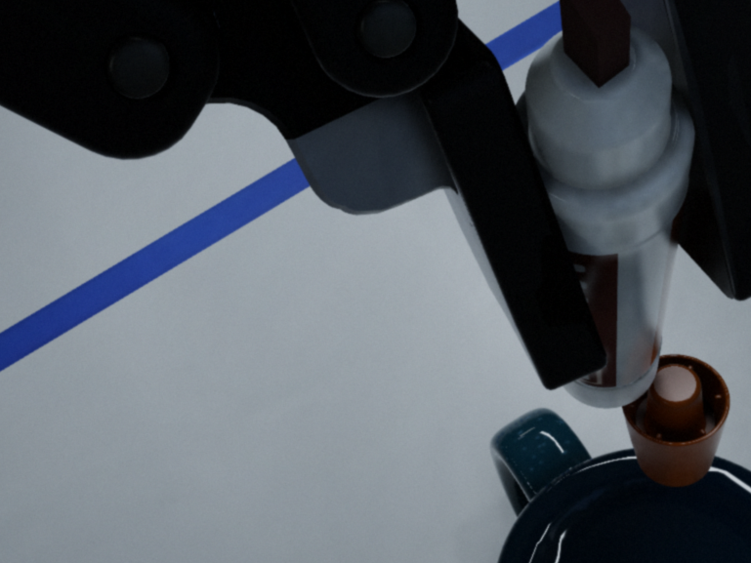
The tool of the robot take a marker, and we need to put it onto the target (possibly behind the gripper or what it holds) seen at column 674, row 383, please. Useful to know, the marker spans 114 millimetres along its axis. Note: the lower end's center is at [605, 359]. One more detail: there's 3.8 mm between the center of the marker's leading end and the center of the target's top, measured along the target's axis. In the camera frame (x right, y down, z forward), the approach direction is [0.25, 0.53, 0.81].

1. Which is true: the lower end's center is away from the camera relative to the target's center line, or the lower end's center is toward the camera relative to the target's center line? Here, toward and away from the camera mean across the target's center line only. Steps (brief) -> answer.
Lower end at [605, 359], target at [674, 383]
Gap along the axis ≈ 3.8 mm
Pushed straight on, it lands at [606, 369]
Its miss has a component of 16.1 px away from the camera
Scale that way ≈ 4.91 px/mm
Offset = 16.1 / 4.91 = 3.3 mm
Answer: away

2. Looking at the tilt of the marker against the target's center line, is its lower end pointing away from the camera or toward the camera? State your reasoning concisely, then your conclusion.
If it were straight, the marker would be seen about 30° from end-on
It's seen about 13° from end-on
Its rear end leans 30 - 13 = 17° toward the camera, so its lower end points away from the camera
Answer: away

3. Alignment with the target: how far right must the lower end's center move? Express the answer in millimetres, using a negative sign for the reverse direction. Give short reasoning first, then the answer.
Lower end at [605, 359], target at [674, 383]
Gap along the axis ≈ 3.8 mm
Pushed straight on, it lands at [606, 369]
Its miss has a component of 67.5 px left
Scale that way ≈ 5.84 px/mm
Offset = 67.5 / 5.84 = 11.6 mm
Answer: 11.6

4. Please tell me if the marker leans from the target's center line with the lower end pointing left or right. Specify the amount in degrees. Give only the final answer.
2° left

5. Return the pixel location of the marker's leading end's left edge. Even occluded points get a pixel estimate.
[554, 361]

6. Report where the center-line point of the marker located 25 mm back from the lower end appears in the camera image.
[604, 321]

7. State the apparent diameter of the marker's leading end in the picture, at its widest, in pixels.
104

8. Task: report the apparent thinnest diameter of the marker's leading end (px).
97

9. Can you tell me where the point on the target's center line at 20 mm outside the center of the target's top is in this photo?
[675, 322]

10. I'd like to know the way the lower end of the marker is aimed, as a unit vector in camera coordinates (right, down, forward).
[0.24, 0.26, 0.93]

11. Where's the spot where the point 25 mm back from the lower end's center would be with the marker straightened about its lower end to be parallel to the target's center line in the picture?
[596, 279]
